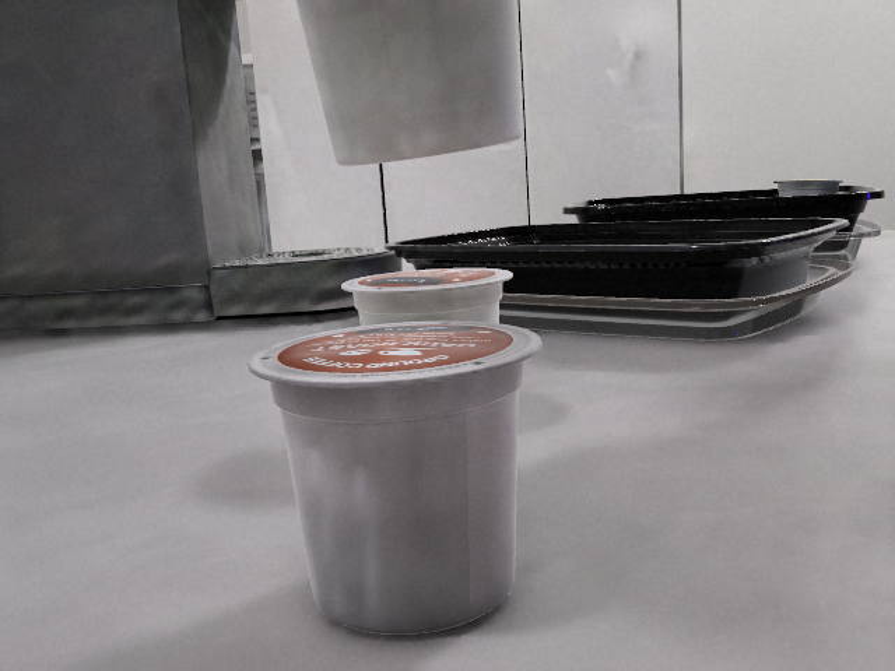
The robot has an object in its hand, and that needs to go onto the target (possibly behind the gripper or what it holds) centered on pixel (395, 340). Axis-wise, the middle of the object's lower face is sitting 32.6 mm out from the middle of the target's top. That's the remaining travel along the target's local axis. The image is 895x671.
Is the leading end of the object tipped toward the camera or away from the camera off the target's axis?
away
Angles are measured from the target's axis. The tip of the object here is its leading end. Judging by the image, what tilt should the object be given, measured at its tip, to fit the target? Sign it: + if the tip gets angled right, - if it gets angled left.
-5°
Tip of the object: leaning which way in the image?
Right
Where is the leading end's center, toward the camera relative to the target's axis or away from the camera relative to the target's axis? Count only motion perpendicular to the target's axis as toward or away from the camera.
away
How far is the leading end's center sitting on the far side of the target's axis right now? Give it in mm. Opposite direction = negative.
25.0
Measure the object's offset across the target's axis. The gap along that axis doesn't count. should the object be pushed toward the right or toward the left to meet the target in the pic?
toward the left
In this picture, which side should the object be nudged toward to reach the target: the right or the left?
It should be nudged toward the left.
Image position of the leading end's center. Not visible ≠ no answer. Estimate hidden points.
[429, 152]
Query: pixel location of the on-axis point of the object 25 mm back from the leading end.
[410, 18]
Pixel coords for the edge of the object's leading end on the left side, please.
[336, 166]
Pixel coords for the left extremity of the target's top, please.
[269, 349]
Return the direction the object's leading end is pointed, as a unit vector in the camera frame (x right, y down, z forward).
[0.14, 0.95, 0.26]
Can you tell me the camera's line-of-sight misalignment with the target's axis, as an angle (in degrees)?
79°
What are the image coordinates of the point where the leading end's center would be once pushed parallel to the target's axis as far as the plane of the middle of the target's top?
[440, 314]
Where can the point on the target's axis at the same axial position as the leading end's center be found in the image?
[380, 149]
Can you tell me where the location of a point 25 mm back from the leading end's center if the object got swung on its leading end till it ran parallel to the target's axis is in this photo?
[420, 18]
